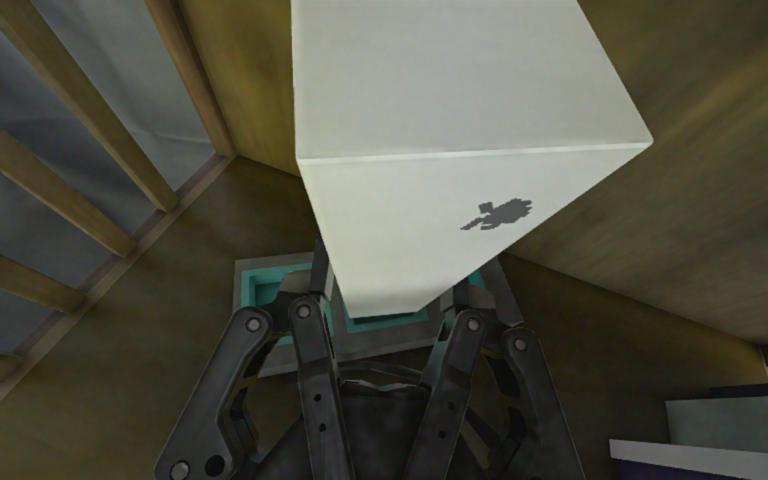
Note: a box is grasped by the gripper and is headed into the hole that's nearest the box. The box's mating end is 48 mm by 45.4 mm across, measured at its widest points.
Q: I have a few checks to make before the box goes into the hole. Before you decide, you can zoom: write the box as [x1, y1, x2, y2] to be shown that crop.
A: [160, 0, 600, 440]
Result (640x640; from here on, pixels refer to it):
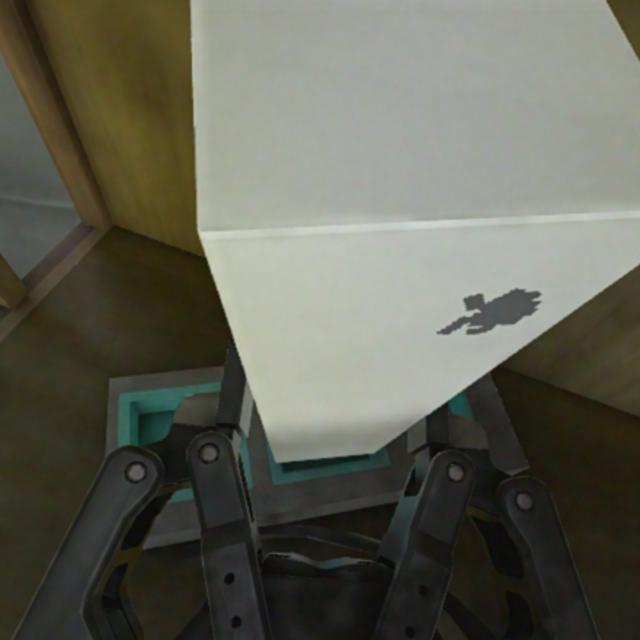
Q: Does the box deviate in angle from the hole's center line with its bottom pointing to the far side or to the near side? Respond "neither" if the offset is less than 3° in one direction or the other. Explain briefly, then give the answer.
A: Bottom at [319, 410]
50 mm back along its center line: [327, 380]
If it were straight, that would be at [334, 359]
The difference has a component of 20.6 px to the near side
At about 2.31 px/mm, that's 20.6 / 2.31 = 8.9 mm
Its top leans asin(8.9 / 50) = 10° that way, so its bottom points to the far side
Answer: Far side
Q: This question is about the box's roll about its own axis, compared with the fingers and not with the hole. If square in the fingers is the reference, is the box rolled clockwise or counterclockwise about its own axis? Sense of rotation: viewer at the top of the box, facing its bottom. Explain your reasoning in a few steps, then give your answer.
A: Across its bottom, its midline runs from [270, 414] to [368, 405]
Square in the fingers, that would run from [270, 405] to [368, 414]
So it's rolled about 10° counterclockwise
Answer: Counterclockwise
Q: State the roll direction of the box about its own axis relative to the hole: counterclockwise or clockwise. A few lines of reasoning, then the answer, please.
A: Across its bottom, its midline runs from [270, 414] to [368, 405]
Matched to the hole, that would run from [270, 418] to [367, 402]
So it's rolled about 4° clockwise
Answer: Clockwise
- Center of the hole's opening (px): [321, 420]
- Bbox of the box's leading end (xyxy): [267, 362, 374, 463]
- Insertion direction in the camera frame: [-0.12, 0.51, 0.85]
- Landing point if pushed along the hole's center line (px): [317, 418]
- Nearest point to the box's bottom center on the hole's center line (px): [323, 412]
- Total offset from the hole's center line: 2.2 mm
